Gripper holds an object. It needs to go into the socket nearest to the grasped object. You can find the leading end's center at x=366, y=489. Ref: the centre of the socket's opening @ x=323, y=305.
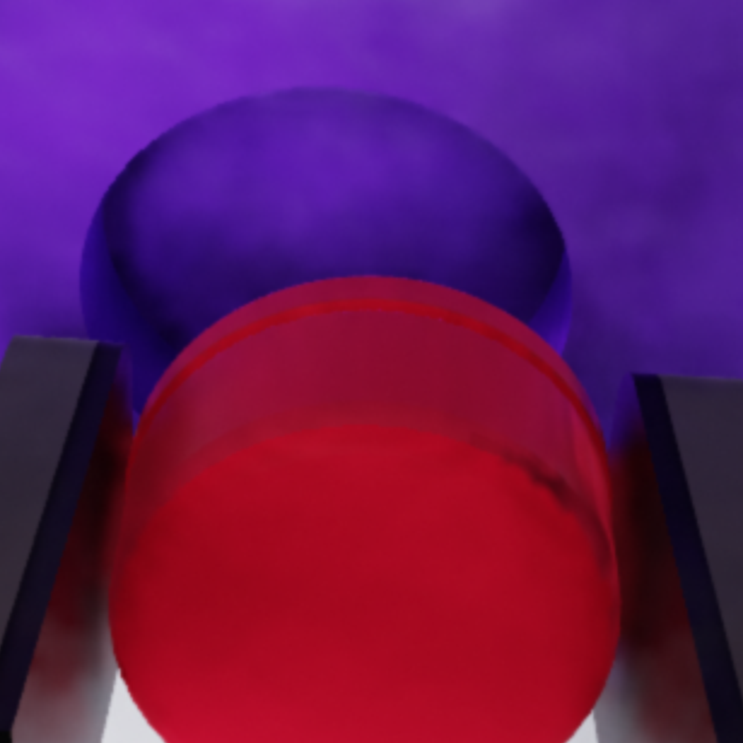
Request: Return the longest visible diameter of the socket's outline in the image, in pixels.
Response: 493
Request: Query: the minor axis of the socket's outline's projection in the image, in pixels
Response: 400
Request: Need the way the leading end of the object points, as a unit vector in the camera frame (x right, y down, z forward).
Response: [0.07, -0.49, 0.87]
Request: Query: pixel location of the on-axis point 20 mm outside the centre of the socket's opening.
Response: x=298, y=514
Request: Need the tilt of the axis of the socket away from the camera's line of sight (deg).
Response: 37
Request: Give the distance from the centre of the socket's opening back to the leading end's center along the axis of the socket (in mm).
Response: 11.8
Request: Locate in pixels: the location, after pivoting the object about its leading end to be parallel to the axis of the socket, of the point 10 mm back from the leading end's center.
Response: x=357, y=606
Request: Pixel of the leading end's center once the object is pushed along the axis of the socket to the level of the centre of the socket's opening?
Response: x=375, y=370
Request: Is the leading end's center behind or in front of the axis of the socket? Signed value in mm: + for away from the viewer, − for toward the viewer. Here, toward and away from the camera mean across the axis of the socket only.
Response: 5.2
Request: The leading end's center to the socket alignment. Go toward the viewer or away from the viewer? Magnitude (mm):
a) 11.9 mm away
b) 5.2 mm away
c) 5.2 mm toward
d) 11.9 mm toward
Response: c
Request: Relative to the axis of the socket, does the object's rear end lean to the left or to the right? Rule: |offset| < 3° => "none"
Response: none
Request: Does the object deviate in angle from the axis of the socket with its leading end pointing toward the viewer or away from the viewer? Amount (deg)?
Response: 8° away
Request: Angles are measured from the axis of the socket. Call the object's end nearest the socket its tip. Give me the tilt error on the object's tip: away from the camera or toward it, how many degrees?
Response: Away from the camera, 8°
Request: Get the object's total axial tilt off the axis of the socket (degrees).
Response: 9
